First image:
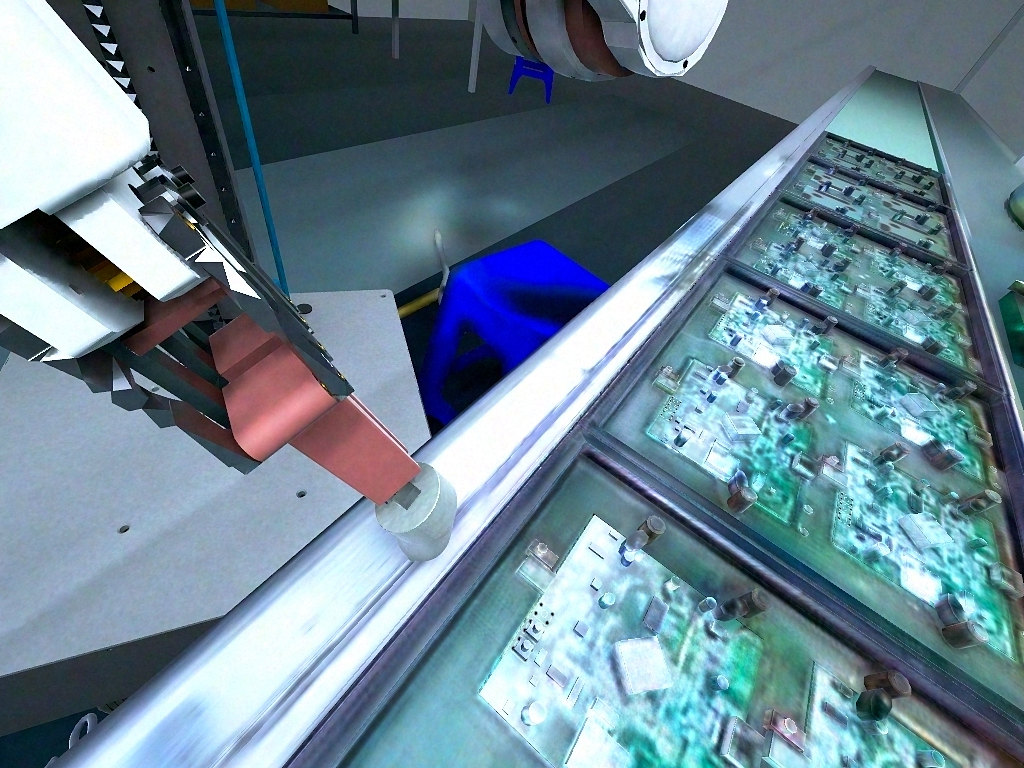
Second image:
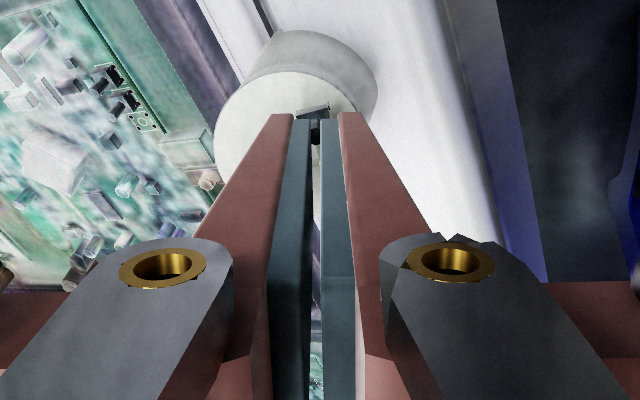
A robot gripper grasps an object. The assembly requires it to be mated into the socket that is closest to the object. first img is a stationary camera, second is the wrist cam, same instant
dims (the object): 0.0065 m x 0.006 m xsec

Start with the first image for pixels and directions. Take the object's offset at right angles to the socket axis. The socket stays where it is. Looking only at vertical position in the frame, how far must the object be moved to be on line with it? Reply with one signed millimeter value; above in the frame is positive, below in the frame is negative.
+4.4 mm
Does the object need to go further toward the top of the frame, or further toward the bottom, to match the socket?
Further toward the top
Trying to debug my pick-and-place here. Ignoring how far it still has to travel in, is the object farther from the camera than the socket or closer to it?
Farther
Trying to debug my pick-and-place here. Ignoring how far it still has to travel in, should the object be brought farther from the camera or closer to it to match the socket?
Closer
